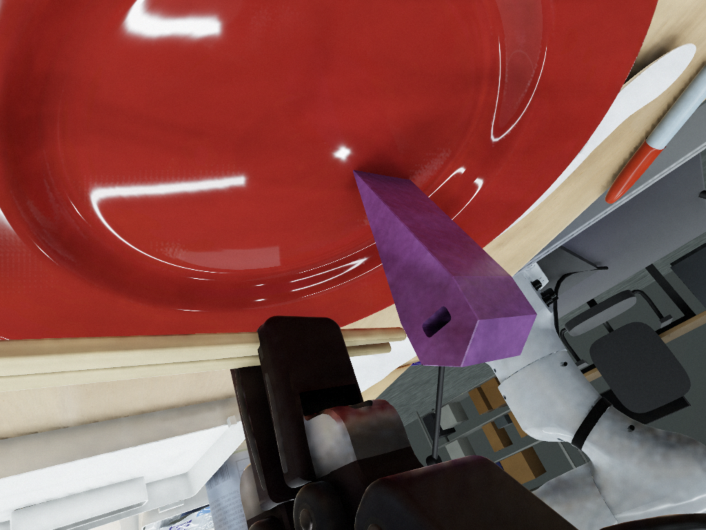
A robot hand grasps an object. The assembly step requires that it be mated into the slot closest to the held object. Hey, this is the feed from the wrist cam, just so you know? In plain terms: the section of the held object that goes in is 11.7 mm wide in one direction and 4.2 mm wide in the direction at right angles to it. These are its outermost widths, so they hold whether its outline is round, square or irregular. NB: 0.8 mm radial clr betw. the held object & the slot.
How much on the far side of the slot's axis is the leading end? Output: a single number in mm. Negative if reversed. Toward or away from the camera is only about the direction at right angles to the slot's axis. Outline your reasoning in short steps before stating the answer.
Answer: Leading end at [394, 340], slot at [436, 322]
Gap along the axis ≈ 18.7 mm
Pushed straight in, it lands at [432, 335]
Its miss has a component of 5.0 px further from the camera
Scale that way ≈ 2.23 px/mm
Offset = 5.0 / 2.23 = 2.2 mm
Answer: +2.2

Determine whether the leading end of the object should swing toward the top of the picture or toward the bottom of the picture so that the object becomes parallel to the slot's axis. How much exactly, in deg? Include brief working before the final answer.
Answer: Leading end at [394, 340]
50 mm back along its center line: [254, 349]
If it were straight, that would be at [251, 357]
The difference has a component of 7.9 px toward the top of the picture
At about 4.09 px/mm, that's 7.9 / 4.09 = 1.9 mm
Its rear end leans asin(1.9 / 50) = 2° that way, so its leading end points toward the bottom of the picture
Answer: Up, 2 degrees

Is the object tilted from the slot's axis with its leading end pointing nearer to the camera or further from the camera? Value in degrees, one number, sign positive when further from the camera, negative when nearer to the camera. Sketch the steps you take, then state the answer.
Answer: If it were straight, the object would be seen about 46° from end-on
It's seen about 44° from end-on
Its rear end leans 46 - 44 = 2° nearer to the camera, so its leading end points further from the camera
Answer: +2

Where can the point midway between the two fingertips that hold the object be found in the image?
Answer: [284, 339]

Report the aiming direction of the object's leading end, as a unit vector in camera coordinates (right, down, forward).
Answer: [0.75, 0.06, 0.65]

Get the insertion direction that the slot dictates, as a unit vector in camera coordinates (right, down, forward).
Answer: [0.77, 0.02, 0.64]

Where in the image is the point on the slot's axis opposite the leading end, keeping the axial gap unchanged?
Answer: [397, 325]
